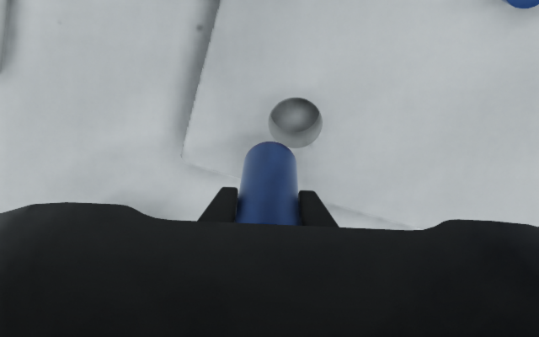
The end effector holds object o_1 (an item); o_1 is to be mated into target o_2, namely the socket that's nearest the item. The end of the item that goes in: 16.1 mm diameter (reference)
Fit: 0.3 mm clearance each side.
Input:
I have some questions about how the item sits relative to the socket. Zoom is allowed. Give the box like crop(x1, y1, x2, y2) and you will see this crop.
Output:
crop(170, 20, 410, 260)
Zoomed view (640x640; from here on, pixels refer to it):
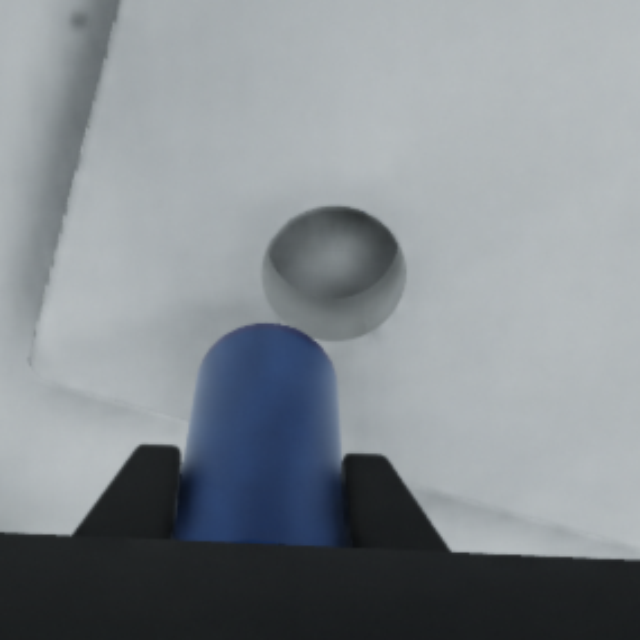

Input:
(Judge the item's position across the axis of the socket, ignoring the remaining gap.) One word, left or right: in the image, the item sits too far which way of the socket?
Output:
left

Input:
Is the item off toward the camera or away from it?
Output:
away

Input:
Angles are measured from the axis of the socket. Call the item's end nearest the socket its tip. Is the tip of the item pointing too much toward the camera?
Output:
No

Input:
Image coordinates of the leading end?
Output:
(266, 388)

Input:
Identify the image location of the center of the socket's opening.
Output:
(333, 275)

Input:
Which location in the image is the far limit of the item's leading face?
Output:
(266, 452)

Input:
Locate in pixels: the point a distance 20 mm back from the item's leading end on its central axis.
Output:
(262, 466)

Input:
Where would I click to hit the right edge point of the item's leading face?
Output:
(338, 389)

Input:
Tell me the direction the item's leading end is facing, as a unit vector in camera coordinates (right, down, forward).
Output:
[0.02, -0.40, 0.92]

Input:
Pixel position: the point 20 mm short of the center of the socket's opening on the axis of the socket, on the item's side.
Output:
(336, 342)

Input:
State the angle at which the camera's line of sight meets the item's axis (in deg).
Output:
23

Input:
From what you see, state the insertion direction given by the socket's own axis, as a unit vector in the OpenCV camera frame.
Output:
[0.03, -0.42, 0.90]

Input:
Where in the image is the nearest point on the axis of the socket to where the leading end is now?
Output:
(335, 316)

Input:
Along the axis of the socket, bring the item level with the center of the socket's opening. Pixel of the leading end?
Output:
(269, 343)
